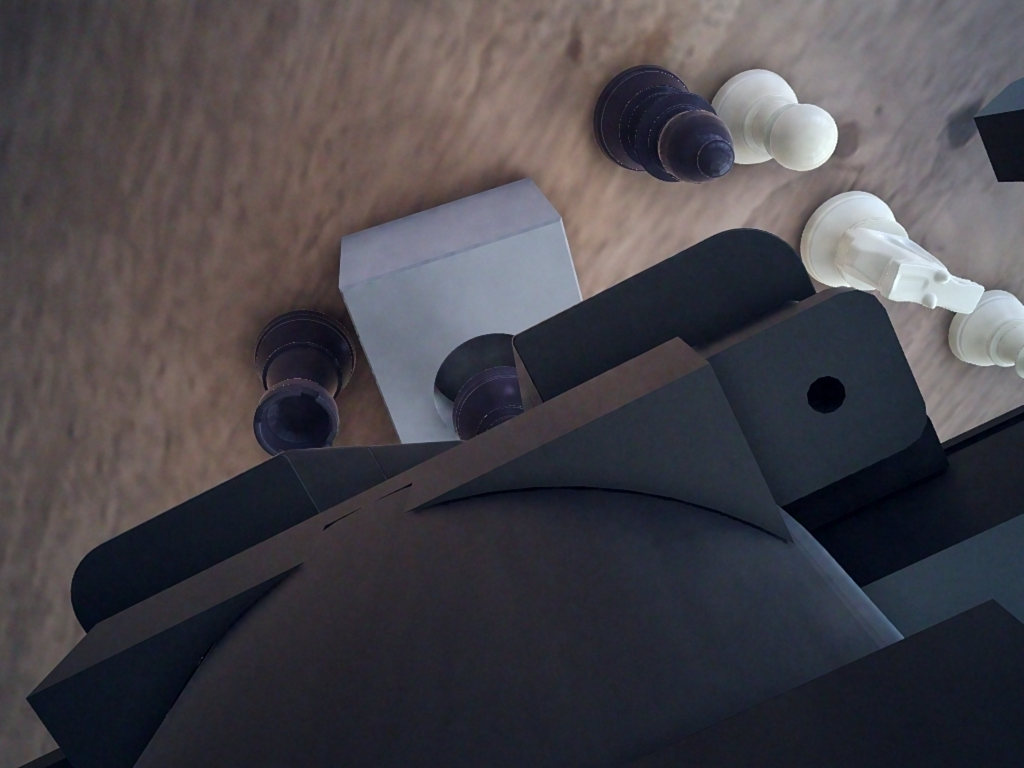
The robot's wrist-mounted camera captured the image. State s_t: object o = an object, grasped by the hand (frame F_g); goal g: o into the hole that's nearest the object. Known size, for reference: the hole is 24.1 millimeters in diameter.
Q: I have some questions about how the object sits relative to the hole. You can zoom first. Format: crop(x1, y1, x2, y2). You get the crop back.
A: crop(370, 300, 610, 540)
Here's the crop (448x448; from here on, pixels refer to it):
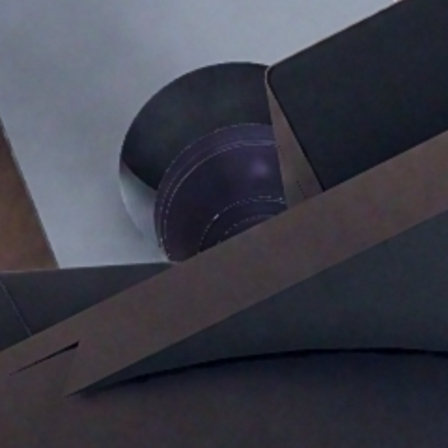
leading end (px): (248, 211)
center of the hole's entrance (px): (232, 167)
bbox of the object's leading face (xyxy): [153, 122, 342, 297]
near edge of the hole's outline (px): (200, 67)
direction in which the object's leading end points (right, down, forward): [-0.13, -0.37, 0.92]
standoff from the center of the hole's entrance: 3.1 mm
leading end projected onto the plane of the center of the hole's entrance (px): (244, 198)
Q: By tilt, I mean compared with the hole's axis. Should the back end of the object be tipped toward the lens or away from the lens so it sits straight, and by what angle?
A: Away from the lens, 3.7°
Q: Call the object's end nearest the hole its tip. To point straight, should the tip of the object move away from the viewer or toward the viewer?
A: toward
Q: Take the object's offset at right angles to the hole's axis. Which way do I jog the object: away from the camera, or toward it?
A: toward
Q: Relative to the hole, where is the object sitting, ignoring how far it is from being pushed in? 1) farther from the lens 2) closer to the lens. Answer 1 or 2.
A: 1
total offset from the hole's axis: 4.0 mm
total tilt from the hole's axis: 3.7 degrees
